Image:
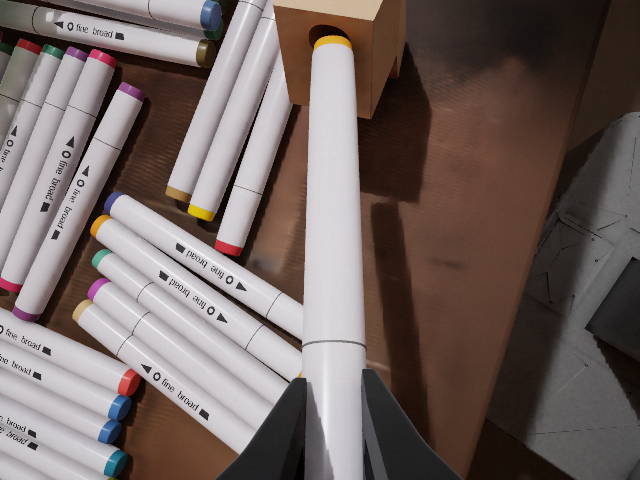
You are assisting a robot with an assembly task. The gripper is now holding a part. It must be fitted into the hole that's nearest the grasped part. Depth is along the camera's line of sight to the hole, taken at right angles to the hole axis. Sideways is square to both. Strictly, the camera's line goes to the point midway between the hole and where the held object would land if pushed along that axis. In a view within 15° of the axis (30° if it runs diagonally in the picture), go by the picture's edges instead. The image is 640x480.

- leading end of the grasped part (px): [332, 48]
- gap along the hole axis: 2.8 mm
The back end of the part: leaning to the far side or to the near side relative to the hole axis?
near side
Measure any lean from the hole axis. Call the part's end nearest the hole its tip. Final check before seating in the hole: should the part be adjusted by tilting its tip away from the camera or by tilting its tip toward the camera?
It should be adjusted by tilting its tip 8.0° toward the camera.
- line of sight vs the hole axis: 42.4°
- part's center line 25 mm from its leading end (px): [332, 96]
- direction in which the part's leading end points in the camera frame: [0.01, -0.87, 0.49]
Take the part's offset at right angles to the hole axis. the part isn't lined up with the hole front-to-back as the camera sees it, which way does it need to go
back, away from the camera
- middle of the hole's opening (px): [329, 42]
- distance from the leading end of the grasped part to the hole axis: 2.2 mm
